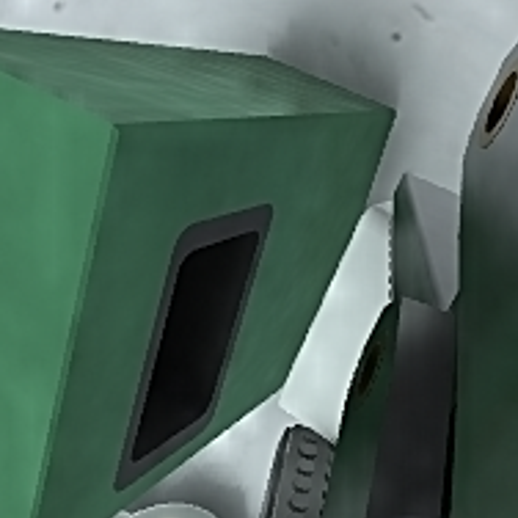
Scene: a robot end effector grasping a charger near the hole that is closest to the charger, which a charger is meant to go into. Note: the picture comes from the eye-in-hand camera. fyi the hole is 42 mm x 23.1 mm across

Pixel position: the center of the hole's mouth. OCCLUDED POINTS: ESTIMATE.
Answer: [197, 343]
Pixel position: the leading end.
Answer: [344, 296]
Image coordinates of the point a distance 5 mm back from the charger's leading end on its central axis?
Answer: [367, 310]
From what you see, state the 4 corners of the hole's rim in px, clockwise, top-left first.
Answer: [182, 253], [262, 227], [208, 412], [127, 468]
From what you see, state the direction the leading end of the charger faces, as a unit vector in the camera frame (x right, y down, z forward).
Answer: [-0.84, -0.49, 0.22]
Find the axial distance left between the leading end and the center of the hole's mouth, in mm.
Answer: 19.8 mm
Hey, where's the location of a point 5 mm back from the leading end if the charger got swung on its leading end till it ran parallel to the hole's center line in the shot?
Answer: [368, 308]
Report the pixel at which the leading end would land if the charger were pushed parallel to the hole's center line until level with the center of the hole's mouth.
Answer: [253, 251]
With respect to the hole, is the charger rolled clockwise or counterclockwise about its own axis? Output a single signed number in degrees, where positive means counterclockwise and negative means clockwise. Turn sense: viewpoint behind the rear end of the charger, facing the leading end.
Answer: -1
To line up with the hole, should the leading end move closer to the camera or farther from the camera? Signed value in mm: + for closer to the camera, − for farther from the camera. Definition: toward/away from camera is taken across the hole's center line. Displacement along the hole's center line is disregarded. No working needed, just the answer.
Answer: +1.6
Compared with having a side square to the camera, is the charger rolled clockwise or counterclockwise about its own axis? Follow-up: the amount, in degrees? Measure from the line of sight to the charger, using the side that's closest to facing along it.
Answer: Counterclockwise, 26 degrees
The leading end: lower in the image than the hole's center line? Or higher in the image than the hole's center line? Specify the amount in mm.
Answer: Higher, 19.4 mm
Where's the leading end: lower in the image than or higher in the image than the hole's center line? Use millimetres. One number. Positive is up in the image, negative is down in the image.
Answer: +19.4
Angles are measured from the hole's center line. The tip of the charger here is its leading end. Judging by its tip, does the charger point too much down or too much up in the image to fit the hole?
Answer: up
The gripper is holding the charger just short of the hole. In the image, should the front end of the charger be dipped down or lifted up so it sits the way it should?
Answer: down
